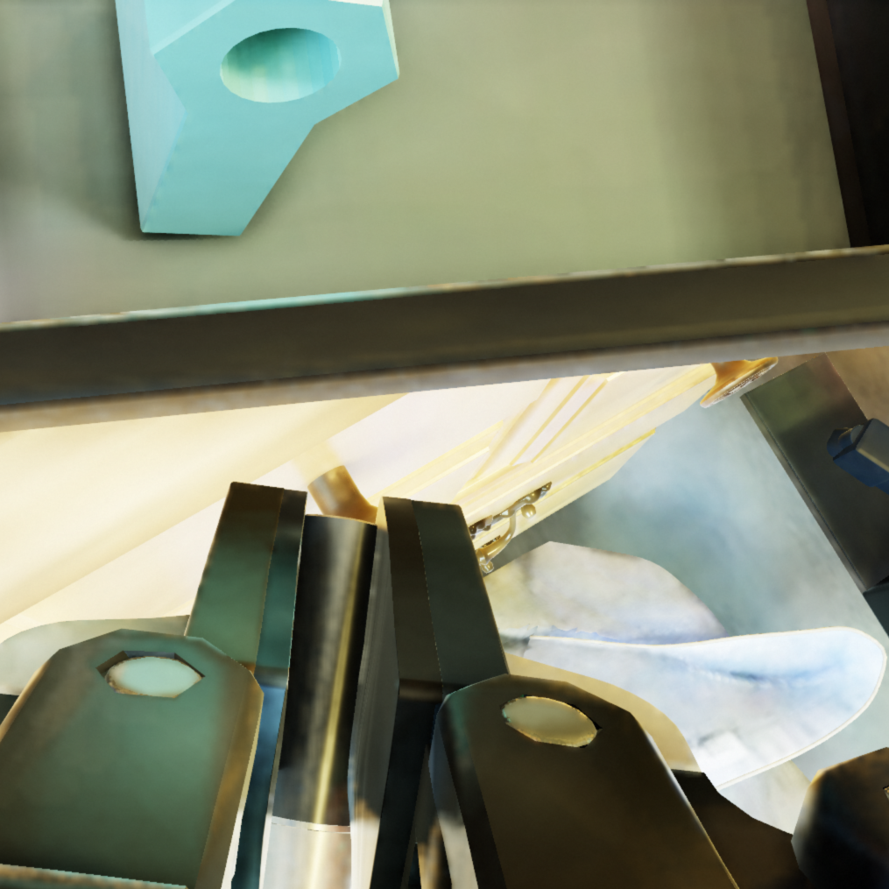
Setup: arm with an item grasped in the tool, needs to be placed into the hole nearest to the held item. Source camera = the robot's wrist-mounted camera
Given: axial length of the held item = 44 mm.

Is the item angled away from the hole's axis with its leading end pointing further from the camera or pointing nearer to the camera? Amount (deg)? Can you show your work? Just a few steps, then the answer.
If it were straight, the item would be seen about 80° from end-on
It's seen about 81° from end-on
Its tail end leans 81 - 80 = 1° further from the camera, so its leading end points nearer to the camera
So: Nearer, 1°
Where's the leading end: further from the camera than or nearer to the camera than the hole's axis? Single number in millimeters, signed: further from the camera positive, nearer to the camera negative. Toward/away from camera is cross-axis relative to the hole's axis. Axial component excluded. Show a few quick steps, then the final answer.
Leading end at (341, 523), hole at (280, 67)
Gap along the axis ≈ 46.8 mm
Pushed straight in, it lands at (278, 44)
Its miss has a component of 23.0 px nearer to the camera
Scale that way ≈ 5.89 px/mm
Offset = 23.0 / 5.89 = 3.9 mm
So: -3.9
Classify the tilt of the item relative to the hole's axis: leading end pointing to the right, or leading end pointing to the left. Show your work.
Leading end at (341, 523)
30 mm back along its center line: (295, 863)
If it were straight, that would be at (386, 864)
The difference has a component of 91.1 px to the left
At about 11.61 px/mm, that's 91.1 / 11.61 = 7.8 mm
Its tail end leans asin(7.8 / 30) = 15° that way, so its leading end points to the right
So: Right
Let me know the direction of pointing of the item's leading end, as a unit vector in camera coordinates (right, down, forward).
[0.13, -0.98, 0.12]
